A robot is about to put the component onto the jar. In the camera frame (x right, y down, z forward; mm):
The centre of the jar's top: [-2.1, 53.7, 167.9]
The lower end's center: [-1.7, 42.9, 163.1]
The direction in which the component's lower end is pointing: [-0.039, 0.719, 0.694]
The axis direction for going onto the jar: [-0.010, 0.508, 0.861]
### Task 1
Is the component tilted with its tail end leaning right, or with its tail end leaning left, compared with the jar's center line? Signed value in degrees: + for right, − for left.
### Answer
1.7
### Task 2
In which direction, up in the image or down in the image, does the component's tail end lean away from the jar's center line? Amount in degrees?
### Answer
up, 15.5°
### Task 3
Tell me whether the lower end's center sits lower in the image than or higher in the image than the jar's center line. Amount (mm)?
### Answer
higher, 7 mm
